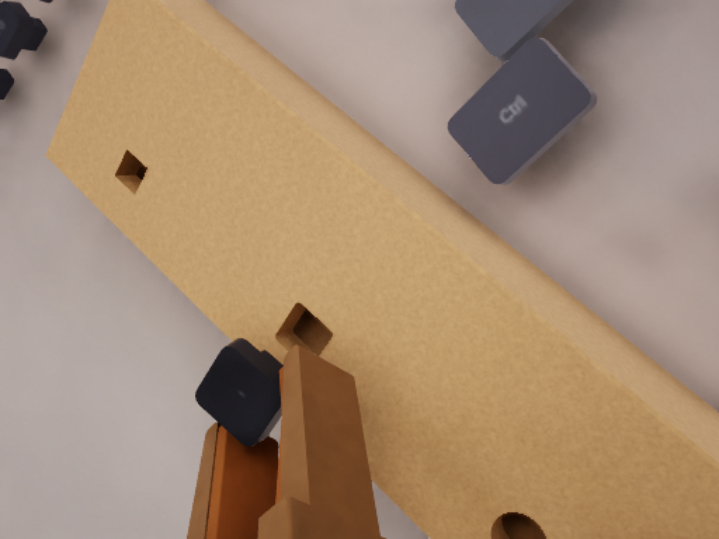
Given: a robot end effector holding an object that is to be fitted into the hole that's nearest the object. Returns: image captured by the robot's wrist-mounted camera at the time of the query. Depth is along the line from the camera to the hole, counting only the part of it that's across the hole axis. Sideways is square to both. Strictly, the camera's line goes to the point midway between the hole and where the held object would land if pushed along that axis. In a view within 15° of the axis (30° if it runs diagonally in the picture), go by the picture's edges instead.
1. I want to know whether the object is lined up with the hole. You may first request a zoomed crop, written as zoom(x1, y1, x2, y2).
zoom(190, 260, 420, 490)
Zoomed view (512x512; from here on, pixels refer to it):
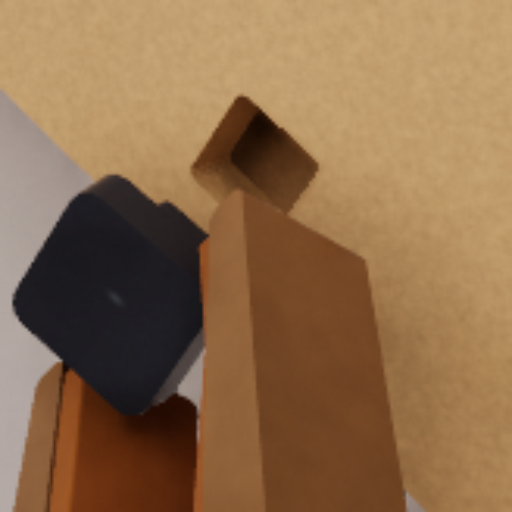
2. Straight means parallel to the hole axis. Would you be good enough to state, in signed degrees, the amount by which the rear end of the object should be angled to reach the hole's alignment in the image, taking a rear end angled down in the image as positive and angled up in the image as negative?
-4°
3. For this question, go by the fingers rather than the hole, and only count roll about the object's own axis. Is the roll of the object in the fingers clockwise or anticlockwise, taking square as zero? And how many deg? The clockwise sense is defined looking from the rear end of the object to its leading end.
11° anticlockwise
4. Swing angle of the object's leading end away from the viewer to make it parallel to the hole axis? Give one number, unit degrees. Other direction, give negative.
-4
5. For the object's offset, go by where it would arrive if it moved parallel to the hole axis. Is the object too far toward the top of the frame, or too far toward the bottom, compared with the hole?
Too far toward the bottom
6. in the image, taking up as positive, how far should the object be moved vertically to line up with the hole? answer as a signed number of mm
+5.1 mm
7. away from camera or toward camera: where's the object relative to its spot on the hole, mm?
away from camera, 3.4 mm
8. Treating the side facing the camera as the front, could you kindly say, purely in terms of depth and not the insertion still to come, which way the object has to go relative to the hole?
Toward the front
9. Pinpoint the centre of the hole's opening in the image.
[252, 169]
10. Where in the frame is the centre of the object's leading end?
[177, 261]
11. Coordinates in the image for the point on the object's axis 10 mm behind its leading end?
[118, 299]
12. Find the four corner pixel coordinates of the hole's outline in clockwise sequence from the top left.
[240, 90], [321, 165], [264, 248], [187, 173]
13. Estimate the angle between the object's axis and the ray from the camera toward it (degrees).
36
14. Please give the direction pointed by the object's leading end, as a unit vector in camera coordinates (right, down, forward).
[0.39, -0.18, 0.90]
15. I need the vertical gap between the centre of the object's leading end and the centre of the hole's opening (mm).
11.5
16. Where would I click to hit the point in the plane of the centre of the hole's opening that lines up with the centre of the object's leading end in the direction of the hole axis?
[247, 229]
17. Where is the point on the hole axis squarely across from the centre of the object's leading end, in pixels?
[183, 197]
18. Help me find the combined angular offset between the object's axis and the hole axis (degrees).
6
